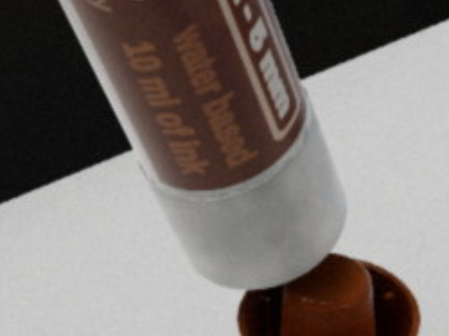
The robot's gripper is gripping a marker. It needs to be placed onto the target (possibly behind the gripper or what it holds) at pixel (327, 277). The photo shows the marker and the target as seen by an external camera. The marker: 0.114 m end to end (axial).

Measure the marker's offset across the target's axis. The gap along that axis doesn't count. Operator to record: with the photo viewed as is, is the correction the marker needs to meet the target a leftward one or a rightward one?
Rightward
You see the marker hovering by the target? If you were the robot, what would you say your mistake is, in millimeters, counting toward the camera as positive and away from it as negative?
-6 mm
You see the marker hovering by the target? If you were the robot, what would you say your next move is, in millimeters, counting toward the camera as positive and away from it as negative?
+6 mm
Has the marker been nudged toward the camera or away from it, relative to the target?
Away from it
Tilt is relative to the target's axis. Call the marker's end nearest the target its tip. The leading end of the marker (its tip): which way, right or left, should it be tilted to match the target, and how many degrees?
Left, 13°
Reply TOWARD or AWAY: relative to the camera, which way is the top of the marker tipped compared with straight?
TOWARD
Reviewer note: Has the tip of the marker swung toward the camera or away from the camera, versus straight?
The tip has swung 10° away from the camera.
